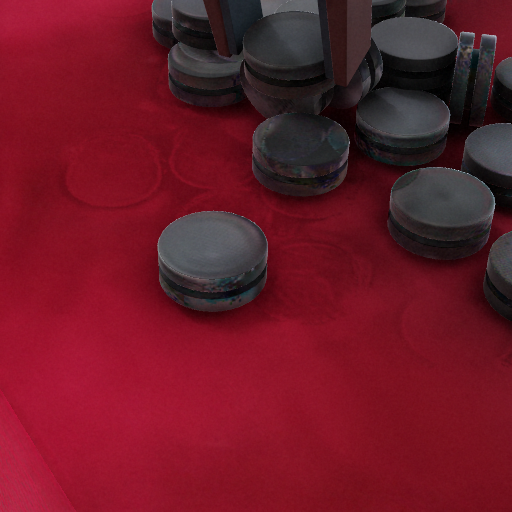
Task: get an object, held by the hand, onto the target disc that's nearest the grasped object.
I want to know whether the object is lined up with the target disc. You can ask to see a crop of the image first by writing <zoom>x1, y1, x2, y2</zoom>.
<zoom>160, 0, 370, 210</zoom>
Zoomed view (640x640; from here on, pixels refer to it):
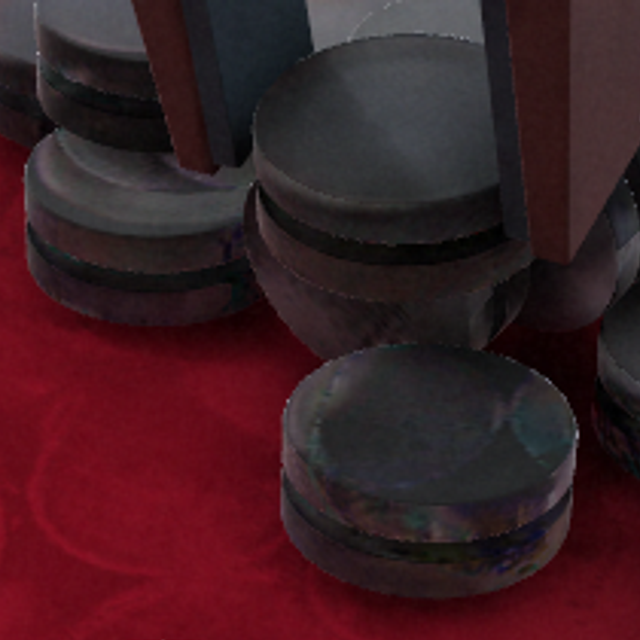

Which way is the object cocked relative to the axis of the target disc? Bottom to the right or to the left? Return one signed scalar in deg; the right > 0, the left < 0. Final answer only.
3

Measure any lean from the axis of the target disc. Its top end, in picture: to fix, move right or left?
right

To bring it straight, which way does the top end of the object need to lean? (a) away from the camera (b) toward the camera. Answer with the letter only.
a

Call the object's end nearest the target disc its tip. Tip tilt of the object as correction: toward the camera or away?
As correction, the tip should be tilted 6° toward the camera.

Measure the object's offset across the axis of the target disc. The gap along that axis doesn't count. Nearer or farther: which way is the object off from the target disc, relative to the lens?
Farther

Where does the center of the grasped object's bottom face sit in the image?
(407, 214)

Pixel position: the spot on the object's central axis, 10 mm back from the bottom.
(406, 137)

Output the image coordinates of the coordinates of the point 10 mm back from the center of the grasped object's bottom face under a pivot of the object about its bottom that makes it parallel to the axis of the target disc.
(411, 133)

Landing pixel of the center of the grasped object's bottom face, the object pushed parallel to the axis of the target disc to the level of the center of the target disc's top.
(400, 371)

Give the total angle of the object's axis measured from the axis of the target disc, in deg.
7
